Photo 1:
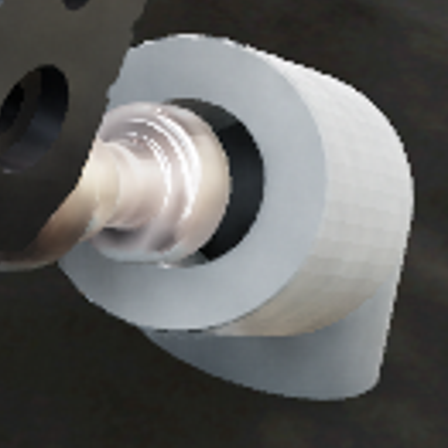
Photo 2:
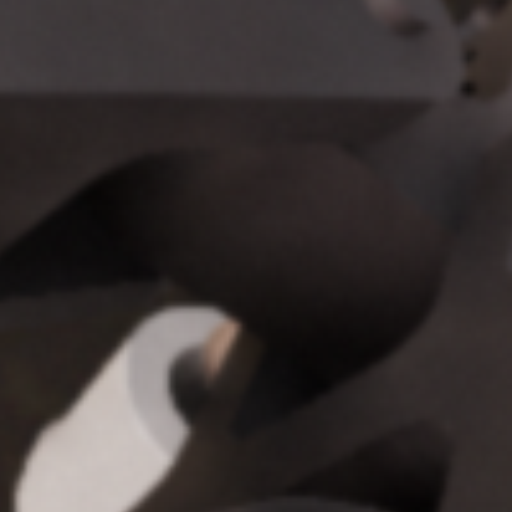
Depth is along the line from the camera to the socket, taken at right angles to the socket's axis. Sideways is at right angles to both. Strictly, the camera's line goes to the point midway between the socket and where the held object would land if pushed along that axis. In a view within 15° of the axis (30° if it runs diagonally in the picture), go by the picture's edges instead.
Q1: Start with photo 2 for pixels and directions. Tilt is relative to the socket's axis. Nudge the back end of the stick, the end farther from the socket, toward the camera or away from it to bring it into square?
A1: Toward the camera

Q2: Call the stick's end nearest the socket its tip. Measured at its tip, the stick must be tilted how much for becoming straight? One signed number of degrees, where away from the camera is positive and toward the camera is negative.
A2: +11°

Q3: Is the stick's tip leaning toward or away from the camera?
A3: It's leaning toward the camera.

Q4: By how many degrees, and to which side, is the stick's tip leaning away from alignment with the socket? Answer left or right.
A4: 12 degrees, left

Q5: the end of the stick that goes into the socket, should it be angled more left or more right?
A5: right
